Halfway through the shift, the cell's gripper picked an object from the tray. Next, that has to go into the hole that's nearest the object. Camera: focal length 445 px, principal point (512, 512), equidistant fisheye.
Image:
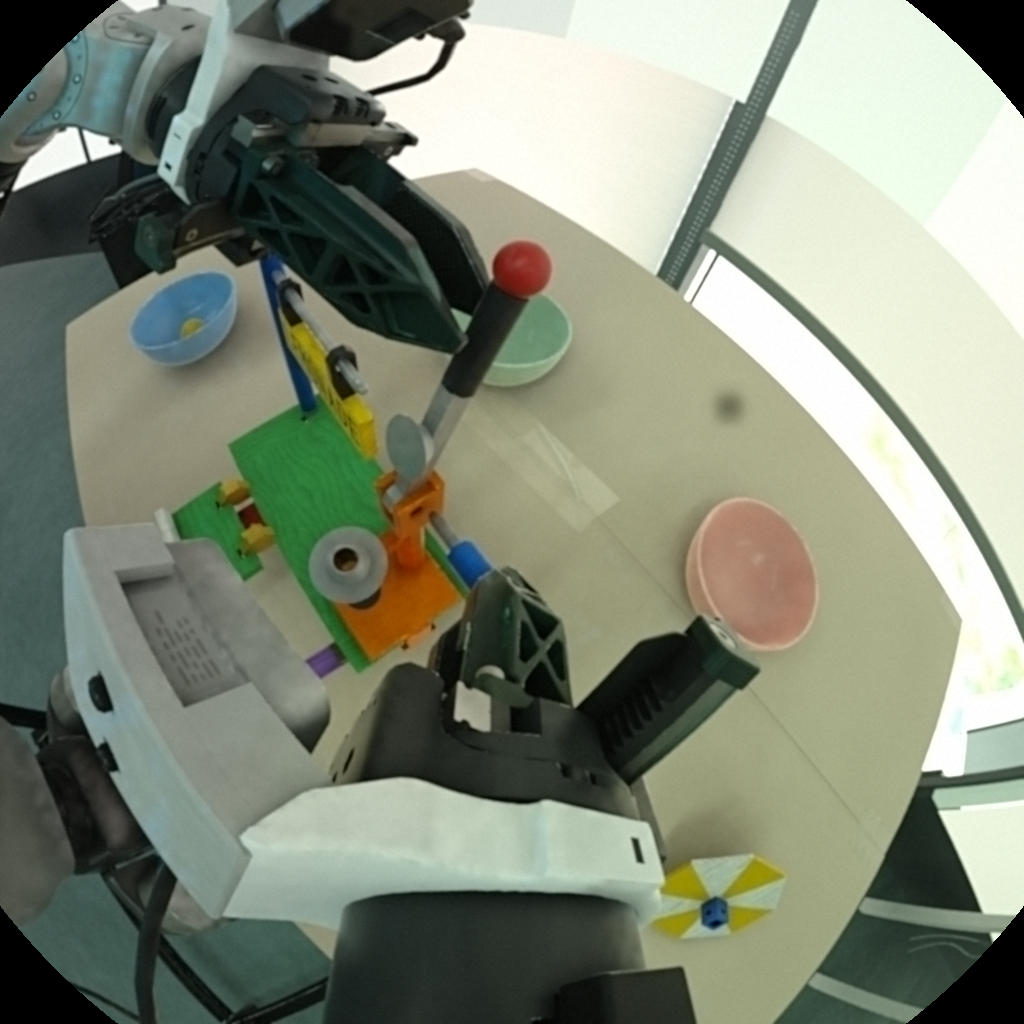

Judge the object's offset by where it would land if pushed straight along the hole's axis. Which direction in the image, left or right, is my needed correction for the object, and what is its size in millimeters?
Left, 5 mm
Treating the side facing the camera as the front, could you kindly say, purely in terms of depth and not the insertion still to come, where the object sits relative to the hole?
Behind it
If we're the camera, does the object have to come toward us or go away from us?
toward us
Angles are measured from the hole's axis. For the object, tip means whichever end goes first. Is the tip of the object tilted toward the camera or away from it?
away
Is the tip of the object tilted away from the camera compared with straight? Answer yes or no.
yes
